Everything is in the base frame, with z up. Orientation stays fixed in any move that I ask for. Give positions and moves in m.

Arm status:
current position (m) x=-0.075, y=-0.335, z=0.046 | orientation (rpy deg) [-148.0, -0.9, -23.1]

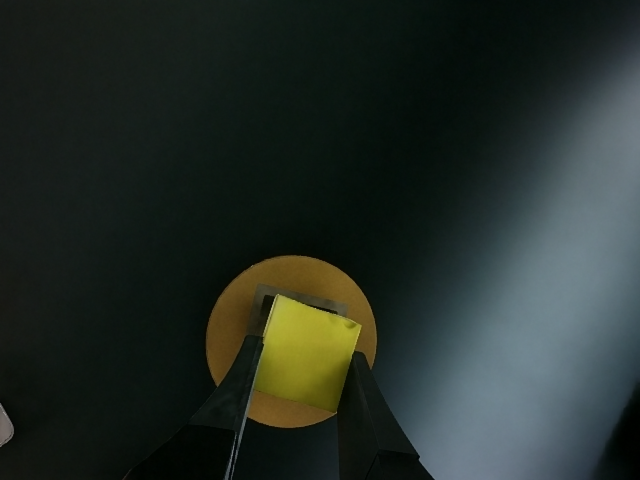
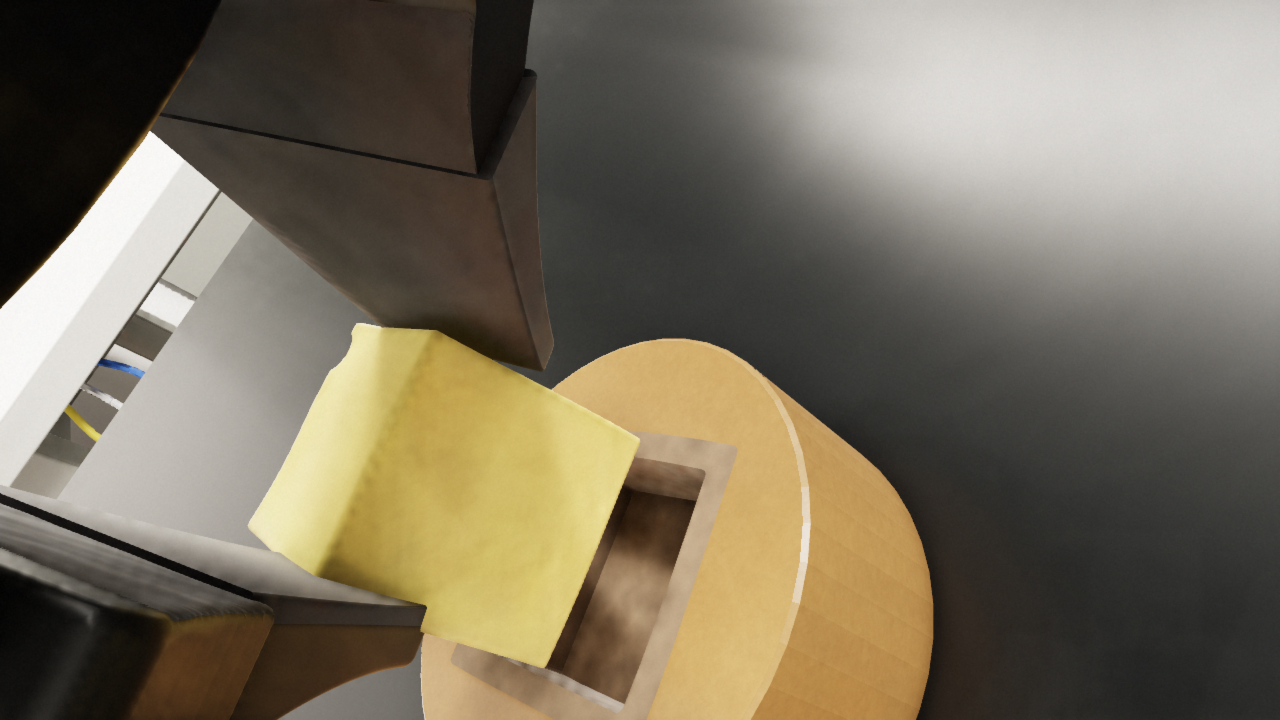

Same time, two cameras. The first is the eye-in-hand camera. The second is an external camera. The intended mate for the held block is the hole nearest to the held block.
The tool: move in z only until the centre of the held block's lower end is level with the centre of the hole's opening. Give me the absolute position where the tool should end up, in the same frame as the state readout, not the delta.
x=-0.075, y=-0.335, z=0.035
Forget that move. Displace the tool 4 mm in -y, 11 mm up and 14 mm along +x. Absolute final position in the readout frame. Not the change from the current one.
x=-0.061, y=-0.339, z=0.057
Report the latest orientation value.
[-148.0, -0.9, -23.1]
